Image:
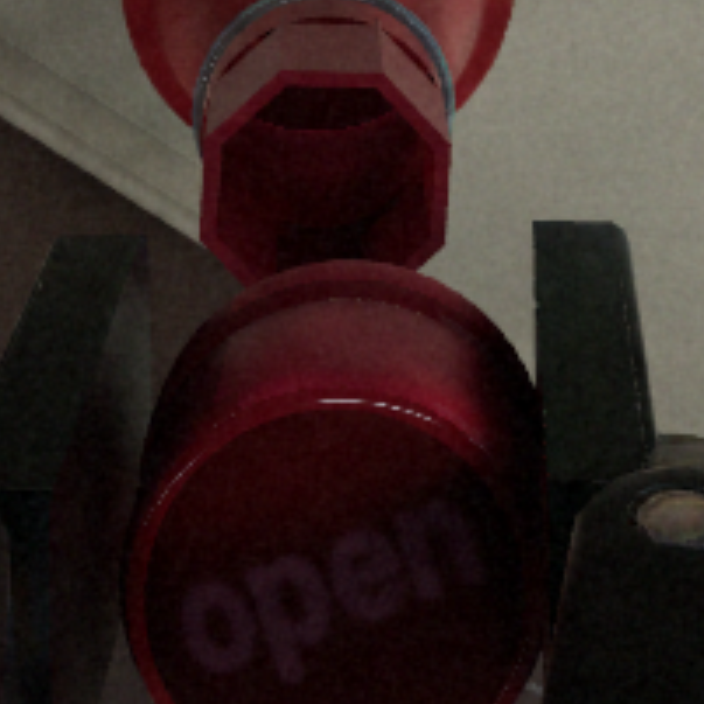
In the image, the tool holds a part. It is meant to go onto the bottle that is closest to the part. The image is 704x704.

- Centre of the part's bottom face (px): (348, 461)
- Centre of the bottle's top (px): (325, 192)
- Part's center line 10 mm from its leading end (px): (340, 535)
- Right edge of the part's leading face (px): (549, 453)
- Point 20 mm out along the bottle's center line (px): (328, 299)
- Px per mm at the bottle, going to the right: 11.1
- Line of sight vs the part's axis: 26.7°
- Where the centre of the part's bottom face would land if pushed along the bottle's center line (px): (338, 231)
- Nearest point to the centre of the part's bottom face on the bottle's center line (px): (331, 412)

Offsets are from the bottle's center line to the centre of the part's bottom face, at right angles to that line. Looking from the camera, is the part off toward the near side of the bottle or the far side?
Far side

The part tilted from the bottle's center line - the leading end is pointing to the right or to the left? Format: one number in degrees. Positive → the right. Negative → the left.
4.1

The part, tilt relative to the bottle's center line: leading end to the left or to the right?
Right

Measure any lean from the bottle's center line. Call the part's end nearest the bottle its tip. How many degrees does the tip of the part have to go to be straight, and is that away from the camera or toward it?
3.9°, toward the camera

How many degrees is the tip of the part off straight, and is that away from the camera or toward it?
3.9°, away from the camera
